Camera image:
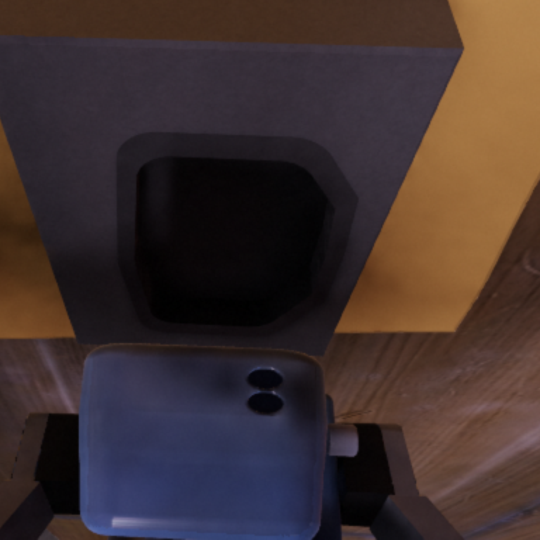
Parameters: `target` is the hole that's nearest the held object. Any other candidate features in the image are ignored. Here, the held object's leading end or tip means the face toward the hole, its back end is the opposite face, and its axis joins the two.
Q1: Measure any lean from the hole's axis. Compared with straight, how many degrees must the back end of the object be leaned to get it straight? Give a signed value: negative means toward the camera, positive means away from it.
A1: -11°
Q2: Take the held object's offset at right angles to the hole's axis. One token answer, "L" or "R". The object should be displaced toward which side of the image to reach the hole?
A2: R
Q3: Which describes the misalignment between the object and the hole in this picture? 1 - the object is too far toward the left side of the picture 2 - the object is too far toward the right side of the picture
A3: 1
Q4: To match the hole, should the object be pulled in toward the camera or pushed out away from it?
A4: Pushed out
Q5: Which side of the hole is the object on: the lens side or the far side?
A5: the lens side
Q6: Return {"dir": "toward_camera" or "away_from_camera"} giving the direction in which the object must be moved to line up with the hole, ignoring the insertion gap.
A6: {"dir": "away_from_camera"}
